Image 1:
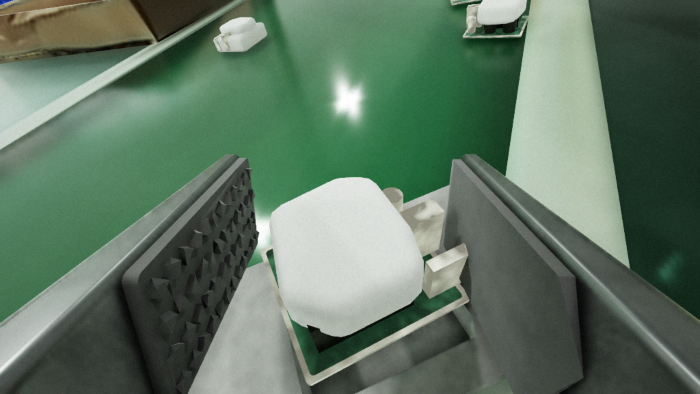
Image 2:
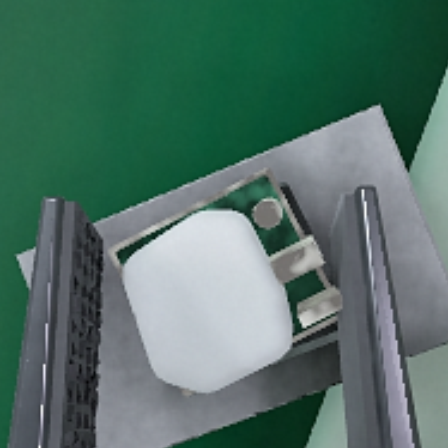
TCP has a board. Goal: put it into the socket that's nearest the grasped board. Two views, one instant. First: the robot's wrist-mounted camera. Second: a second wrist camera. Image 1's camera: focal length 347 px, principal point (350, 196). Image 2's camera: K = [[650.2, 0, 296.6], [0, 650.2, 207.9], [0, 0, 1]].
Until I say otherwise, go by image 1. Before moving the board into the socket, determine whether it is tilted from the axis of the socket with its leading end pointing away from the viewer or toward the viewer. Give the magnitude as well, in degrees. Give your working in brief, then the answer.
Leading end at (359, 274)
20 mm back along its center line: (353, 226)
If it were straight, that would be at (343, 223)
The difference has a component of 5.5 px toward the viewer
At about 3.37 px/mm, that's 5.5 / 3.37 = 1.6 mm
Its rear end leans asin(1.6 / 20) = 5° that way, so its leading end points away from the viewer
Answer: Away, 5°

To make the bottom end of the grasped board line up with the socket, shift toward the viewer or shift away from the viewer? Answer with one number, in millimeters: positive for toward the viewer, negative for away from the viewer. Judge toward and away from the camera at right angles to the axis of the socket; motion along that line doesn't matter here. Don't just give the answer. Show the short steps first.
Image 1: leading end at (359, 274), socket at (366, 301)
Image 2: leading end at (230, 280), socket at (238, 288)
Let g be the gap along the axis, d the offset away from image 1's camera, and s the offset to the right in image 1
s ≈ 0.6 mm
In image 1 it looks 6.8 mm out along the axis: 0.51 g + 0.86 d - 0.01 s = 6.8
In image 2 it looks -2.6 mm across the axis (down is positive): -0.96 d + 0.27 s = -2.6
Solving: g = 8.5 mm, d = 2.9 mm
Answer: +2.9

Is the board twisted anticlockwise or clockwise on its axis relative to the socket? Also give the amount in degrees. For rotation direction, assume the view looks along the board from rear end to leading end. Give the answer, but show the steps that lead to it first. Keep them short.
Across its leading end, its midline runs from (281, 311) to (429, 241)
Matched to the socket, that would run from (279, 304) to (433, 246)
So it's rolled about 5° anticlockwise
Answer: Anticlockwise, 5°

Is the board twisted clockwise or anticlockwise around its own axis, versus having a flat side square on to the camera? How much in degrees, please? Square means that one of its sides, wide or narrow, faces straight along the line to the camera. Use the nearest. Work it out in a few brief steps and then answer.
Across its leading end, its midline runs from (281, 311) to (429, 241)
Square to the camera, that would run from (277, 285) to (441, 263)
So it's rolled about 20° anticlockwise
Answer: Anticlockwise, 20°

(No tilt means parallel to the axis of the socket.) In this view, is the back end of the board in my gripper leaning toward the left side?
No

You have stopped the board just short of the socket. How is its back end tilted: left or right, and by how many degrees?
Right, 5°

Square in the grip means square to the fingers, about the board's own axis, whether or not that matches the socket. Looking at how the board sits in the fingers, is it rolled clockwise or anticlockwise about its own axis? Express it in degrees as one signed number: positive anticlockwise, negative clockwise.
+25

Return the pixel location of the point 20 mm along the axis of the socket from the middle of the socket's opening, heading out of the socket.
(351, 257)

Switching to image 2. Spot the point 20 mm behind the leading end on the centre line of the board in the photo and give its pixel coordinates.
(220, 296)

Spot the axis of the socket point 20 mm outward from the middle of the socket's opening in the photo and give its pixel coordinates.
(219, 300)

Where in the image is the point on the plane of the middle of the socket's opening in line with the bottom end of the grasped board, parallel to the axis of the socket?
(237, 276)

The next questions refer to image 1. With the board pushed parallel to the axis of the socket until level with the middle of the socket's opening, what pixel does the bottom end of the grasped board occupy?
(365, 291)

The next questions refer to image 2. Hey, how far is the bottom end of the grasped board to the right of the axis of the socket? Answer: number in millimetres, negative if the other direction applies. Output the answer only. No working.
-0.2
